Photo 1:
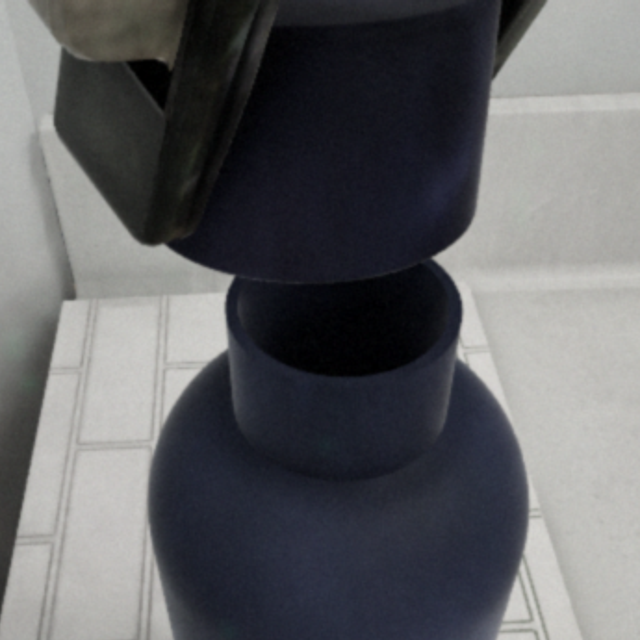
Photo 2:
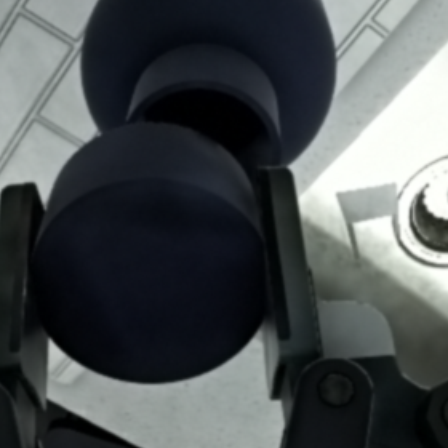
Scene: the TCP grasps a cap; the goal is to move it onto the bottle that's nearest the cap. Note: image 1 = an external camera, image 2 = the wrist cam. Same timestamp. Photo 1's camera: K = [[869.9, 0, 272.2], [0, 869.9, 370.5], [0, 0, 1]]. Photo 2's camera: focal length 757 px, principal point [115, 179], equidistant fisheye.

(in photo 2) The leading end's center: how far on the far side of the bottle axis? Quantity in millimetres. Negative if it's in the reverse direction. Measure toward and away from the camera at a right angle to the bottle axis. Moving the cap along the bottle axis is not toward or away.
3.4

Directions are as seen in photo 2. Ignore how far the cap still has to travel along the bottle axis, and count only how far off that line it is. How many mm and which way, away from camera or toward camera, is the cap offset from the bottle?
3.4 mm away from the camera.

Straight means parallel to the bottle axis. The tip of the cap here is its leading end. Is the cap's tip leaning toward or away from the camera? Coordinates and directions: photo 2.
It's leaning away from the camera.

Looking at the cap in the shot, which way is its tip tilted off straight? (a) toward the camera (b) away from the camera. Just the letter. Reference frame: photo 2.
b

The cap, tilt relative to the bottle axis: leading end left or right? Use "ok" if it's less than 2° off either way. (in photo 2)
Left

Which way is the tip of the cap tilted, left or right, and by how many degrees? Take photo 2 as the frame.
Left, 5 degrees

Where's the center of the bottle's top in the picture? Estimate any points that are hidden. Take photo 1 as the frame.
[342, 301]

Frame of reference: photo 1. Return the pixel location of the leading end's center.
[309, 203]

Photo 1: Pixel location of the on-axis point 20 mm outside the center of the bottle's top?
[346, 191]

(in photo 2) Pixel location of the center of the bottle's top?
[200, 153]

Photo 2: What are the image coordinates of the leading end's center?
[152, 218]

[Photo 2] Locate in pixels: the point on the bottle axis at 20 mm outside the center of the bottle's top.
[195, 202]

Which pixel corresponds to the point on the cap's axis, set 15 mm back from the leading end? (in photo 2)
[151, 256]

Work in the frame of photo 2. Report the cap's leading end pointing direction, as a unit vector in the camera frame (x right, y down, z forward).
[0.06, -0.42, 0.91]

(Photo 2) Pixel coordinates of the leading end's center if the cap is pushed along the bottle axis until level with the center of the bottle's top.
[162, 161]

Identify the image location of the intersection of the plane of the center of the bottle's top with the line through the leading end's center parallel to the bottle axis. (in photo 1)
[309, 333]
